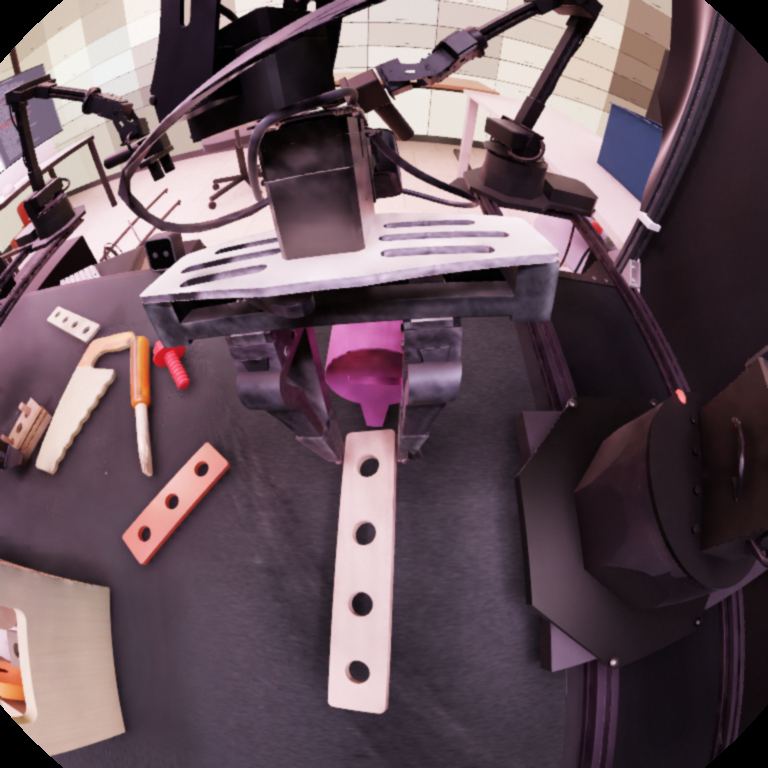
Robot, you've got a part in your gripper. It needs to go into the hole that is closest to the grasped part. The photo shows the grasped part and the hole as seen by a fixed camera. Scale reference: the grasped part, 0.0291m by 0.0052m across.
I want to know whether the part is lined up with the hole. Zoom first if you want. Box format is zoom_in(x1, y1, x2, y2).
zoom_in(180, 290, 520, 630)
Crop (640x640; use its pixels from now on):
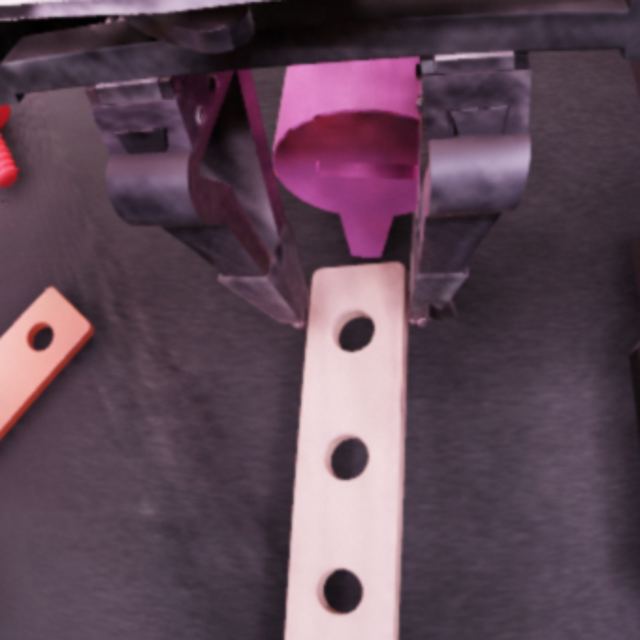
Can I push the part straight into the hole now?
No. Turn the part 18 degrees clockwise, as seen from its back end. Then guide it straight in.
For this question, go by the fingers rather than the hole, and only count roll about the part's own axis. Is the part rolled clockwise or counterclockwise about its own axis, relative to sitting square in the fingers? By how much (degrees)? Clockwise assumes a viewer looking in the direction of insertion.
counterclockwise, 11 degrees
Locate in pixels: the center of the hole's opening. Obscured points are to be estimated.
(366, 170)
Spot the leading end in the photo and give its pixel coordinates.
(360, 268)
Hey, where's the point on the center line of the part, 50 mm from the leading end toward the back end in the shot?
(351, 432)
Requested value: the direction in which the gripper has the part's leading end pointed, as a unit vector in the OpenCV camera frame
[0.04, -0.83, 0.56]
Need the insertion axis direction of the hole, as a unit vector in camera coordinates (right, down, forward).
[0.03, -0.83, 0.55]
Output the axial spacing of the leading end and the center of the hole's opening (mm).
34.6 mm
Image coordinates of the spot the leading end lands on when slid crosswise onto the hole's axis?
(361, 266)
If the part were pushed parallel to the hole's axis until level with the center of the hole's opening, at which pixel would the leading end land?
(365, 172)
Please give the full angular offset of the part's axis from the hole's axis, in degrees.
0 degrees
